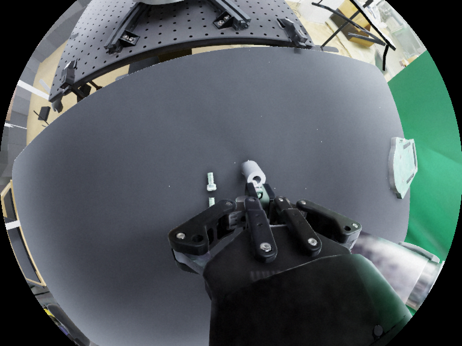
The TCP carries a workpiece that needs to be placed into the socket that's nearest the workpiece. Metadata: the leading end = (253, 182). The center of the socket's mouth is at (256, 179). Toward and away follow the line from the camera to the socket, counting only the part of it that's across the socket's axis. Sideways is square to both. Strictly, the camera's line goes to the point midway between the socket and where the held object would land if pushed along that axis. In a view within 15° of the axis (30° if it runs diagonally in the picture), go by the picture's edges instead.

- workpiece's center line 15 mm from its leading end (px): (256, 190)
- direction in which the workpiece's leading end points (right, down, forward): [-0.08, -0.49, 0.87]
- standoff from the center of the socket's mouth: 0.33 cm
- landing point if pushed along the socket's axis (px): (252, 181)
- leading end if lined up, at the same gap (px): (257, 181)
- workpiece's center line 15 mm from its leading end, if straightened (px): (256, 189)
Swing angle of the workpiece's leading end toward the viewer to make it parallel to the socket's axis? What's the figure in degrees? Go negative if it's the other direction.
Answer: -4
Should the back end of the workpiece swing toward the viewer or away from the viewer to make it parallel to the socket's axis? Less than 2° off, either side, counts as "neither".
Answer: toward
